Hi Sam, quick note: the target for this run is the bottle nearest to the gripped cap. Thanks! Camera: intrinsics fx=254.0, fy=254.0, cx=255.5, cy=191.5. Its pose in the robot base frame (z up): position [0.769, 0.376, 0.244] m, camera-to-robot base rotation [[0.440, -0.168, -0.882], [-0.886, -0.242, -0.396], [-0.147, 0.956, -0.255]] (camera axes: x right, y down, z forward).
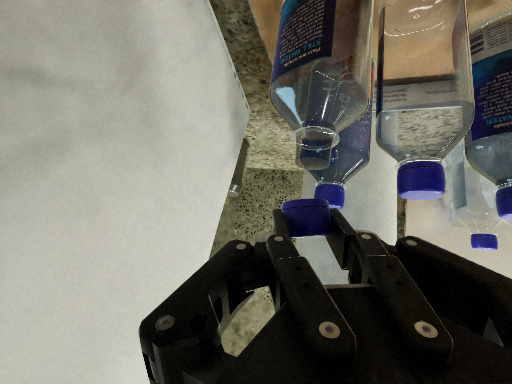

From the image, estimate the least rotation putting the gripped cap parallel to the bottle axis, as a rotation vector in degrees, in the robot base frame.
[-11, -1, 0]
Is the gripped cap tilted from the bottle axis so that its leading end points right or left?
left
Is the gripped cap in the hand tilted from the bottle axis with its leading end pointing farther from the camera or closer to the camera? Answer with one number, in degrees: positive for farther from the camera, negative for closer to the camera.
-5.6
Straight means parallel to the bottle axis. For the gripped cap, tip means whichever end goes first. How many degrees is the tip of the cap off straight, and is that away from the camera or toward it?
5.6°, toward the camera
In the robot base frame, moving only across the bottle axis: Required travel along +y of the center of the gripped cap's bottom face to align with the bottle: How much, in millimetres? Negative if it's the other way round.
-4
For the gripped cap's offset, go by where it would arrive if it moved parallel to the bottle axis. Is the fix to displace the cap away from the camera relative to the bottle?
Yes
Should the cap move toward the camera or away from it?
away
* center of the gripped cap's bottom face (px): [304, 202]
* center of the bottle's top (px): [312, 164]
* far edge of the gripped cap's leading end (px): [303, 205]
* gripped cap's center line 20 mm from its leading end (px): [306, 233]
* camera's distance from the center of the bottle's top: 17.7 cm
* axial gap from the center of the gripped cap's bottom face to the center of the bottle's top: 28 mm
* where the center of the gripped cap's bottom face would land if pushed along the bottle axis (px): [308, 161]
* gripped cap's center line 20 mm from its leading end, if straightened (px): [301, 233]
